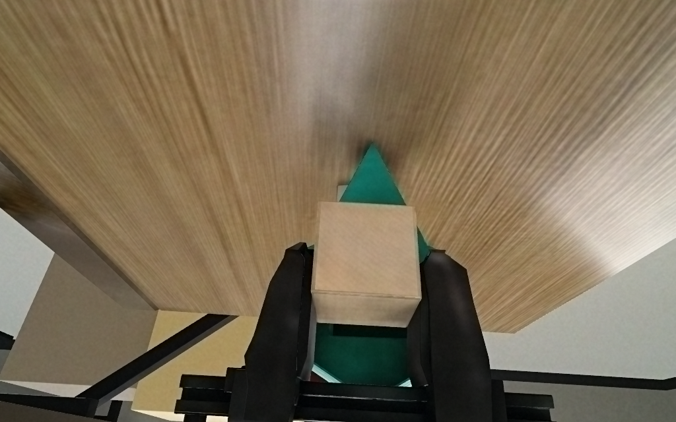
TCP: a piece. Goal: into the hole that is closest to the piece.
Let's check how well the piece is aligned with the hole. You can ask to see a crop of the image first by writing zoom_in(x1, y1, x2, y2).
zoom_in(260, 220, 440, 400)
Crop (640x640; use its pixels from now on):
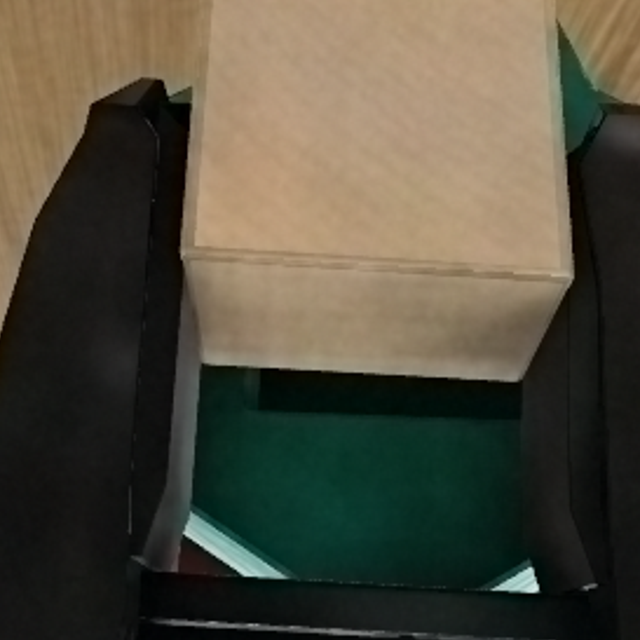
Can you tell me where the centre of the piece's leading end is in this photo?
(363, 226)
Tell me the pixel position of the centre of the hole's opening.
(394, 275)
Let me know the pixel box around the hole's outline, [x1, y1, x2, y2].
[241, 146, 546, 421]
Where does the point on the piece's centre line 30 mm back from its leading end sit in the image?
(385, 90)
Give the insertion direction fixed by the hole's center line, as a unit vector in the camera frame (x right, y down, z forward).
[0.06, 0.52, 0.85]
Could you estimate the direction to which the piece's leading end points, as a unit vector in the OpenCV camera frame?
[-0.01, 0.52, 0.85]
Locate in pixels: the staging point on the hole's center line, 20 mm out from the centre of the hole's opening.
(395, 207)
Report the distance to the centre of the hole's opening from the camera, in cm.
16.6 cm
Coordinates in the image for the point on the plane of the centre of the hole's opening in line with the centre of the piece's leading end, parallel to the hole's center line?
(365, 290)
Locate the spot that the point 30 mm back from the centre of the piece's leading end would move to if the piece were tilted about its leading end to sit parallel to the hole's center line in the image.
(358, 90)
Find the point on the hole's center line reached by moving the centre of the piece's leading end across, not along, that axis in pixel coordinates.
(394, 210)
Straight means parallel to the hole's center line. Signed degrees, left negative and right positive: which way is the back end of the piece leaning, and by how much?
+4°
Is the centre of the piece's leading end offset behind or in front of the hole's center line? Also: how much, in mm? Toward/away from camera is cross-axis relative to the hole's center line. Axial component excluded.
In front, 1.6 mm
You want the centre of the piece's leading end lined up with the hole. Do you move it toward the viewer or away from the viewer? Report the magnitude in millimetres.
Away, 1.6 mm
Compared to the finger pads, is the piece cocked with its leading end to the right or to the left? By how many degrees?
Left, 1°
